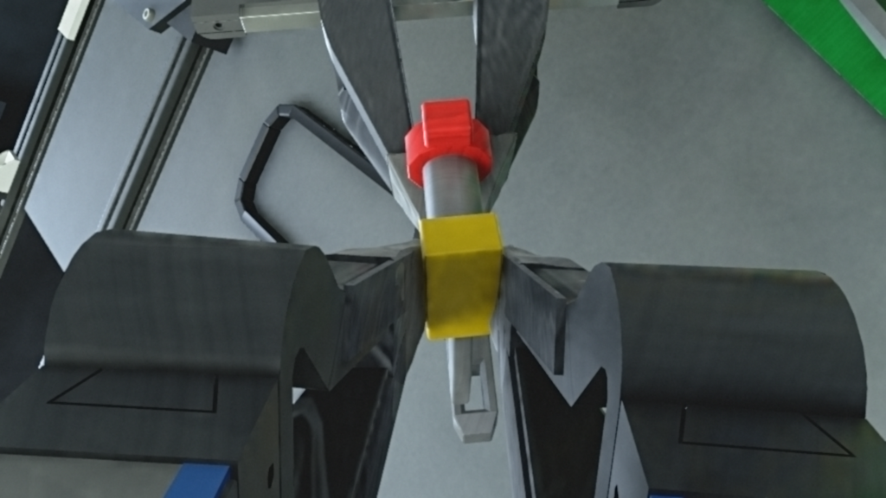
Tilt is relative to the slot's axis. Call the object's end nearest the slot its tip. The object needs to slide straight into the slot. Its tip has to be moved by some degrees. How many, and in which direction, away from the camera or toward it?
13 degrees, away from the camera.

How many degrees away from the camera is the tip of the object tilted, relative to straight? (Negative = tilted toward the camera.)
-13°

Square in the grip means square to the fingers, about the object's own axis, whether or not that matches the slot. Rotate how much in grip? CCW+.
-10°

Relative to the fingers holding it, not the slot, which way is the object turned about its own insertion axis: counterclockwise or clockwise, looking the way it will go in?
Counterclockwise

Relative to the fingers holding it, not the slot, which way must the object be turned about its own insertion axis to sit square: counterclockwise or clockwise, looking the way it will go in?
Clockwise

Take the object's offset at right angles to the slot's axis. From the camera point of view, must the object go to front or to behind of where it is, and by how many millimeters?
To behind, 4 mm

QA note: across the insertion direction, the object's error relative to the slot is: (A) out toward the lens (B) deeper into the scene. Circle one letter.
A

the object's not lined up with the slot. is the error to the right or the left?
to the left

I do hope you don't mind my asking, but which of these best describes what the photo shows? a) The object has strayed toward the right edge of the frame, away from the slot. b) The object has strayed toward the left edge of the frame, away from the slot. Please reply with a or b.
b
